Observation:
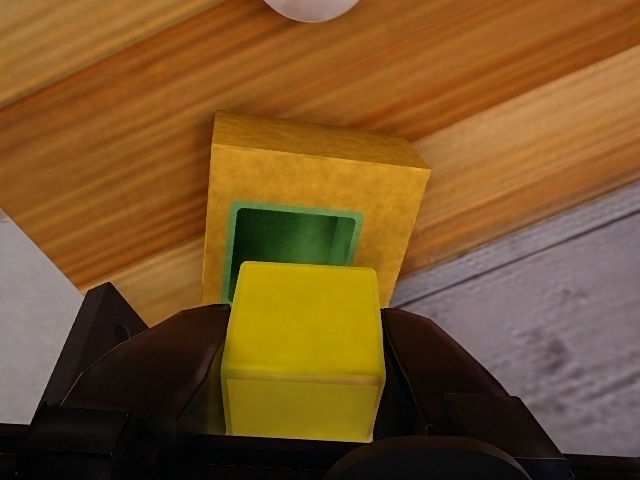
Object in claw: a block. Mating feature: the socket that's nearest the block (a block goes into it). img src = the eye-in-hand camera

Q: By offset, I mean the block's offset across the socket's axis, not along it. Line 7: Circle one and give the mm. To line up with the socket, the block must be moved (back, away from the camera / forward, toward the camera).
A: Back, away from the camera, 2.0 mm

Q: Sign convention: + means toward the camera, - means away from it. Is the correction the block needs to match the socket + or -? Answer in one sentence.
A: The correction is -.

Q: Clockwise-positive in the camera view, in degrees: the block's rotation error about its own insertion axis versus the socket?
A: -7°

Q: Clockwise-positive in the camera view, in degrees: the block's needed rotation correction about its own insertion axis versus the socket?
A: 7°

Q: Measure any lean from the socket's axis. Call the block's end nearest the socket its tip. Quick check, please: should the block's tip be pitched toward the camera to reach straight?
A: No

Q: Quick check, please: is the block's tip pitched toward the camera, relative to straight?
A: Yes

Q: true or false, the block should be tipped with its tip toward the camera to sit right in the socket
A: false

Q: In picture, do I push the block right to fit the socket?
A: No

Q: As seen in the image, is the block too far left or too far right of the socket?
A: Too far right

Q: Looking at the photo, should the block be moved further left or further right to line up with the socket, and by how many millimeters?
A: Further left, 2.2 mm

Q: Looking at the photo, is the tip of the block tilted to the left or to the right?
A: To the right.
